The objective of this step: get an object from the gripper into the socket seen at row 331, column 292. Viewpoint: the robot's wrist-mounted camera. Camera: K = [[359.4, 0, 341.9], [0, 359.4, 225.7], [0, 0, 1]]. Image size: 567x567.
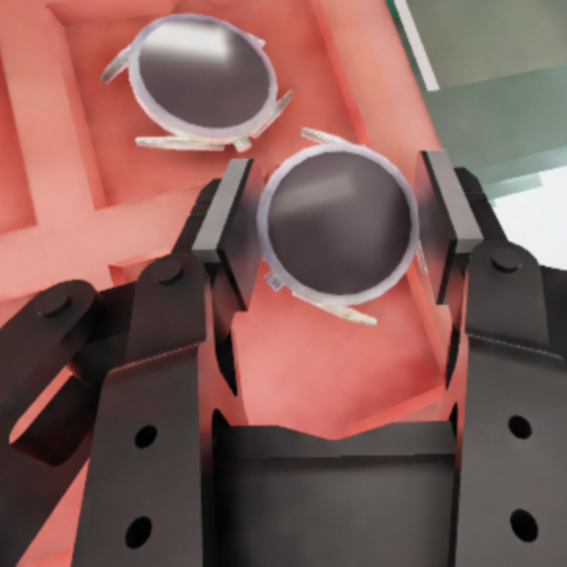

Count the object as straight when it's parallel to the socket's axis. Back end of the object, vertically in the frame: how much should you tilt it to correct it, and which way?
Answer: 4.3°, up
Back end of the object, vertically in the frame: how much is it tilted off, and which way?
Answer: 4.3°, down
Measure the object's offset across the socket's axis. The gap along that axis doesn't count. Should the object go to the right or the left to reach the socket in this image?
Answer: The left
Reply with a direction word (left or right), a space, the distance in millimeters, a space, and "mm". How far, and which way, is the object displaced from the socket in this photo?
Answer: right 12.1 mm
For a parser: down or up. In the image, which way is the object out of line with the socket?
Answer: up
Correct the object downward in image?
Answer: Yes
